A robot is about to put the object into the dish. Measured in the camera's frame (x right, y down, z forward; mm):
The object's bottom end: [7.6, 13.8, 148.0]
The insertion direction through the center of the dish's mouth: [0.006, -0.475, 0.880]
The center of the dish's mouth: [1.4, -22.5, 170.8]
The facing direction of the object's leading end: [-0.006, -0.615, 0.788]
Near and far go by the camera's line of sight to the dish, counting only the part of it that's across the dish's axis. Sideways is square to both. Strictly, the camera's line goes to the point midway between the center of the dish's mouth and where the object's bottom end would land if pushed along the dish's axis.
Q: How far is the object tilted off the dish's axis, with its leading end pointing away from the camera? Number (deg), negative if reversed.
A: -9.6

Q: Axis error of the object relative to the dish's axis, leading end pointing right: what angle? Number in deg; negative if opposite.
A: -0.2

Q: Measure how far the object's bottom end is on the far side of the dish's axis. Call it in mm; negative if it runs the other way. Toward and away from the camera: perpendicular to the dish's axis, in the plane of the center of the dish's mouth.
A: 21.4

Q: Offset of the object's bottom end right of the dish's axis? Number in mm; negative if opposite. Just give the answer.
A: 5.3
